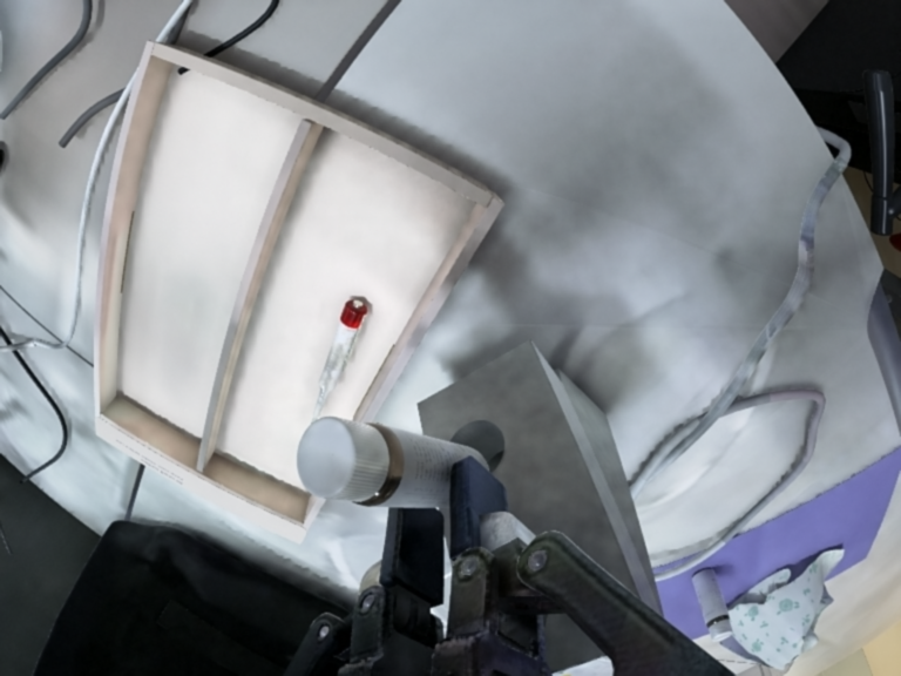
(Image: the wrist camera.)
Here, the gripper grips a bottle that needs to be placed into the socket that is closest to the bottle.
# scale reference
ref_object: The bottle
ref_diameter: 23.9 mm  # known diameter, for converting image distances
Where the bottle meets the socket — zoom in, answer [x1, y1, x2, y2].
[280, 330, 610, 660]
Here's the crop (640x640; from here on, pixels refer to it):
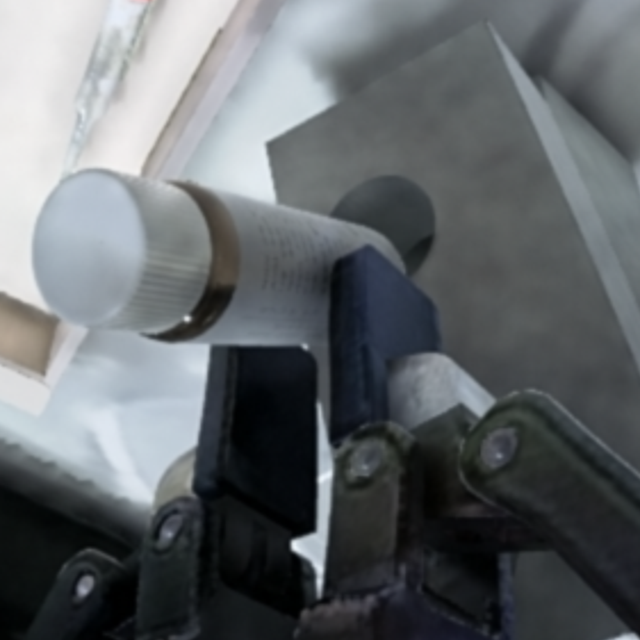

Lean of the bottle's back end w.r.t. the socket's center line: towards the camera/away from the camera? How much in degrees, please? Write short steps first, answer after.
Leading end at (355, 285)
50 mm back along its center line: (205, 266)
If it were straight, that would be at (199, 187)
The difference has a component of 43.1 px towards the camera
At about 4.56 px/mm, that's 43.1 / 4.56 = 9.5 mm
Its back end leans asin(9.5 / 50) = 11° that way, so its leading end points away from the camera
Answer: 11° towards

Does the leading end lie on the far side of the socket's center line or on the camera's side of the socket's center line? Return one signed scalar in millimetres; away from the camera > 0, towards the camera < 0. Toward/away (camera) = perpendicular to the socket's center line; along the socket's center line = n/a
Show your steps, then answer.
Leading end at (355, 285), socket at (376, 234)
Gap along the axis ≈ 17.0 mm
Pushed straight in, it lands at (394, 308)
Its miss has a component of 56.7 px towards the camera
Scale that way ≈ 3.74 px/mm
Offset = 56.7 / 3.74 = 15.2 mm
Answer: -15.2
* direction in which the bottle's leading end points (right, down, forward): [0.48, 0.31, 0.82]
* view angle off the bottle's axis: 27°
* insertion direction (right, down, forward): [0.51, 0.53, 0.67]
